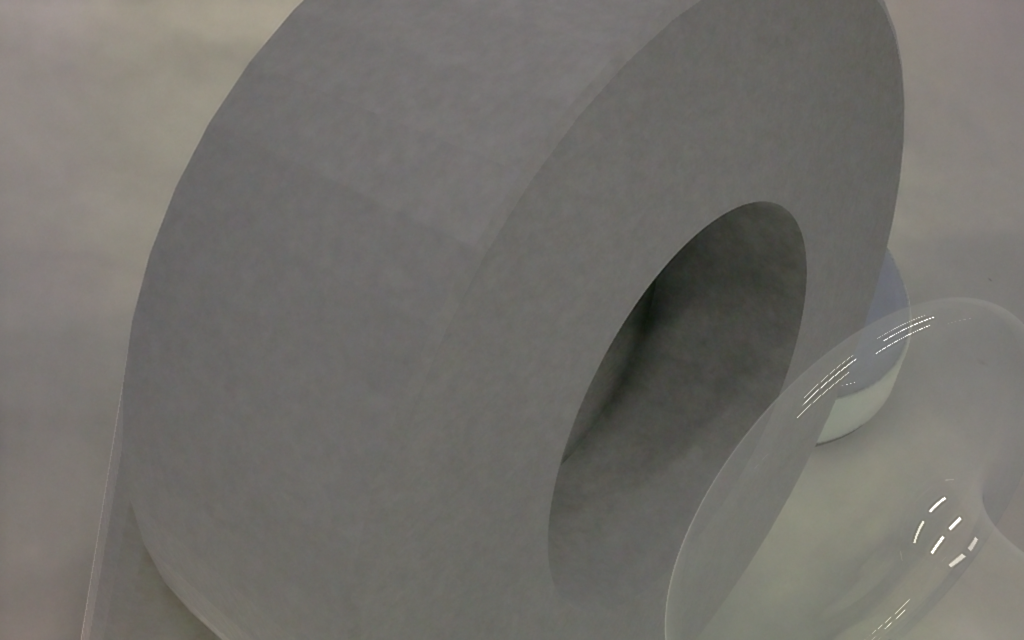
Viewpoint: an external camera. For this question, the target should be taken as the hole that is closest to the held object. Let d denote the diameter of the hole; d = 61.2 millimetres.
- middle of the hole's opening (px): (691, 413)
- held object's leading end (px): (848, 507)
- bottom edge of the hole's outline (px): (589, 612)
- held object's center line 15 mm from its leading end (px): (953, 589)
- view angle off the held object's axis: 64 deg
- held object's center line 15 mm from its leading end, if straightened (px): (974, 572)
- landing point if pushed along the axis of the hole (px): (662, 411)
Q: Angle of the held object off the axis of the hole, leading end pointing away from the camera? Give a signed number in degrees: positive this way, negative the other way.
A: 14
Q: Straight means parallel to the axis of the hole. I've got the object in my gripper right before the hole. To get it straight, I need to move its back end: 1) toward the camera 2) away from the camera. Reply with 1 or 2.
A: 2
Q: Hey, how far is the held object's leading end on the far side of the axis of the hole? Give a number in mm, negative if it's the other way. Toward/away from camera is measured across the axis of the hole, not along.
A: -8.9
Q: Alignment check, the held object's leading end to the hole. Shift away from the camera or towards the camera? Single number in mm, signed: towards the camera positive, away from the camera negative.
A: -8.9
